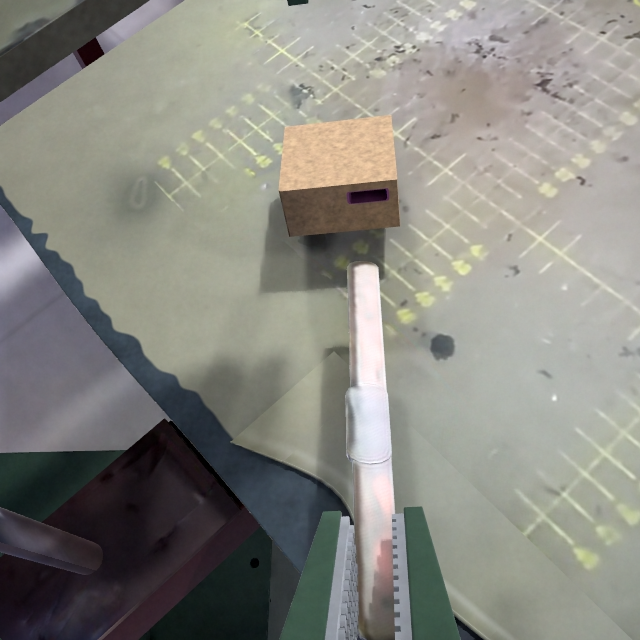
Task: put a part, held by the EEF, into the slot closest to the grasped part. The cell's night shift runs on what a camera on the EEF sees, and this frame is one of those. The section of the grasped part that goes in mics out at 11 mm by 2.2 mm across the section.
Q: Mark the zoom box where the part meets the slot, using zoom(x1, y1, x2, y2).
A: zoom(220, 130, 440, 350)
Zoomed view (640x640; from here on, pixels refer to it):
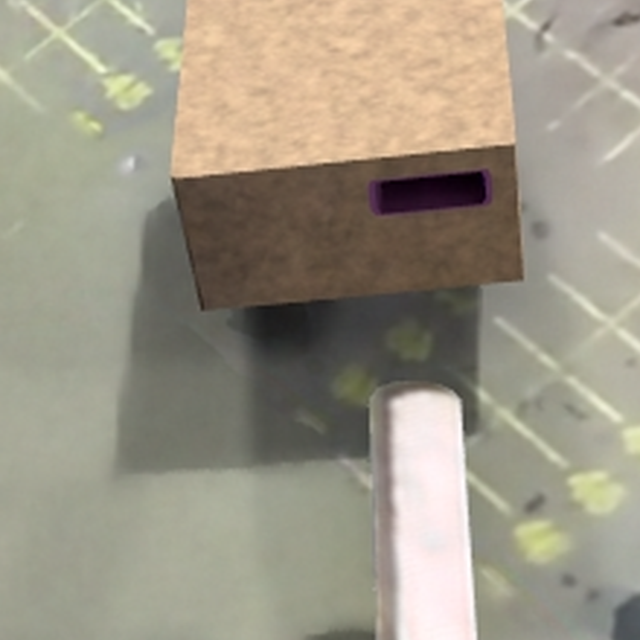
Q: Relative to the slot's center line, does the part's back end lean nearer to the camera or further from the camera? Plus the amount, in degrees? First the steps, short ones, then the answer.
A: Leading end at (414, 385)
30 mm back along its center line: (423, 578)
If it were straight, that would be at (420, 570)
The difference has a component of 8.1 px further from the camera
At about 5.89 px/mm, that's 8.1 / 5.89 = 1.4 mm
Its back end leans asin(1.4 / 30) = 3° that way, so its leading end points nearer to the camera
Final answer: 3 degrees further
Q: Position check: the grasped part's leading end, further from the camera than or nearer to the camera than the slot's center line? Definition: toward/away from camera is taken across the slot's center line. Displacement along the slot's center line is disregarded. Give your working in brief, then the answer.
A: Leading end at (414, 385), slot at (430, 193)
Gap along the axis ≈ 25.1 mm
Pushed straight in, it lands at (409, 253)
Its miss has a component of 59.1 px further from the camera
Scale that way ≈ 6.16 px/mm
Offset = 59.1 / 6.16 = 9.6 mm
Final answer: further
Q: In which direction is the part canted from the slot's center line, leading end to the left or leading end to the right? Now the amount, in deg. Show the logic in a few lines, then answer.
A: Leading end at (414, 385)
30 mm back along its center line: (423, 578)
If it were straight, that would be at (420, 570)
The difference has a component of 2.8 px to the right
At about 8.95 px/mm, that's 2.8 / 8.95 = 0.3 mm
Its back end leans asin(0.3 / 30) = 1° that way, so its leading end points to the left
Final answer: 1 degree left
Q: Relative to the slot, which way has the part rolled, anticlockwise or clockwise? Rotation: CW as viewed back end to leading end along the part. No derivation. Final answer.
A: clockwise
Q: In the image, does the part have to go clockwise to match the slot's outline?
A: No.
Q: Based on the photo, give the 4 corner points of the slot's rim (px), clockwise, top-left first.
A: (373, 182), (484, 171), (486, 203), (377, 214)
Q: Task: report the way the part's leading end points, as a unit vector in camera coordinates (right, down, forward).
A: [0.01, -0.77, 0.63]
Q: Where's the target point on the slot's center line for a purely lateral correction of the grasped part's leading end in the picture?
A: (436, 325)
